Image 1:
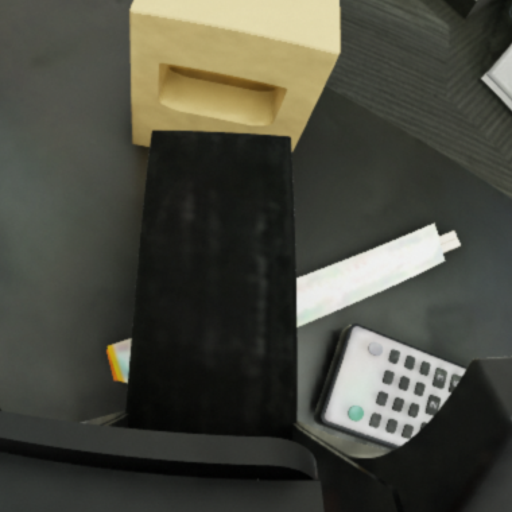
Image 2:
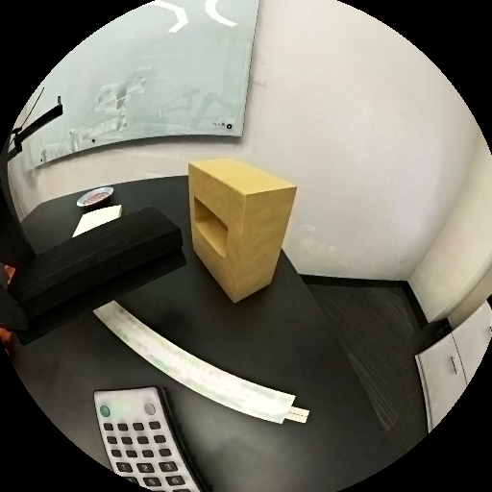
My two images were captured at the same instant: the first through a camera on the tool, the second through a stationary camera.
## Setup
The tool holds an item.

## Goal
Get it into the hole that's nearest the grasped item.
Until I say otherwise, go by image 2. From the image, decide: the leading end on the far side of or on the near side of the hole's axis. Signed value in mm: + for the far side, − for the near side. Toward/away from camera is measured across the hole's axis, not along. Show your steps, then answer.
Image 2: leading end at [168, 233], hole at [208, 226]
Image 1: leading end at [220, 151], hole at [218, 97]
Let g be the gap along the axis, d the offset away from image 2's camera, and s the offset downward in image 2
s ≈ -3.5 mm
In image 2 it looks 28.1 mm out along the axis: 0.93 g + 0.37 d = 28.1
In image 1 it looks 5.0 mm across the axis (right is positive): -0.82 d + 0.57 s = 5.0
Solving: g = 33.6 mm, d = -8.5 mm
Answer: -8.5
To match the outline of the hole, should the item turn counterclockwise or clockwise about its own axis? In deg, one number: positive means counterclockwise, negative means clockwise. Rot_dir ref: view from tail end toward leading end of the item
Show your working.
Across its leading end, its midline runs from [164, 213] to [172, 251]
Matched to the hole, that would run from [165, 214] to [171, 249]
So it's rolled about 7° counterclockwise
Answer: -7
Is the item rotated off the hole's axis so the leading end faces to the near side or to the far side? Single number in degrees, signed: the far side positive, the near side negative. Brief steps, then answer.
If it were straight, the item would be seen about 81° from end-on
It's seen about 75° from end-on
Its tail end leans 81 - 75 = 6° to the near side, so its leading end points to the far side
Answer: 6
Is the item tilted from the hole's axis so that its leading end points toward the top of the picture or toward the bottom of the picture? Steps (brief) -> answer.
Leading end at [168, 233]
50 mm back along its center line: [102, 261]
If it were straight, that would be at [101, 256]
The difference has a component of 4.6 px toward the bottom of the picture
At about 1.57 px/mm, that's 4.6 / 1.57 = 2.9 mm
Its tail end leans asin(2.9 / 50) = 3° that way, so its leading end points toward the top of the picture
Answer: up
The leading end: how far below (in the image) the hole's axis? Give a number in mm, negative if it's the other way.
-3.5
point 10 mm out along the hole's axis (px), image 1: [215, 114]
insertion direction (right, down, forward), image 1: [0.16, -0.89, 0.42]
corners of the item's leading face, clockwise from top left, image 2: [153, 204], [182, 227], [189, 269], [160, 237]
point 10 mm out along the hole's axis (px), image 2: [197, 229]
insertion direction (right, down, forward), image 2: [0.80, -0.31, 0.52]
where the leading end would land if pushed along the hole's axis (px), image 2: [211, 220]
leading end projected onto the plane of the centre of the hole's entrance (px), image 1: [232, 88]
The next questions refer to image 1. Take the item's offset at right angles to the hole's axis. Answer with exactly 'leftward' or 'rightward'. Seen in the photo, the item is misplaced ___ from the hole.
rightward
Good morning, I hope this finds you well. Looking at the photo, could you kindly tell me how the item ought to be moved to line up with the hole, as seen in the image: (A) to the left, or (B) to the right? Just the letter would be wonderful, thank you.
A
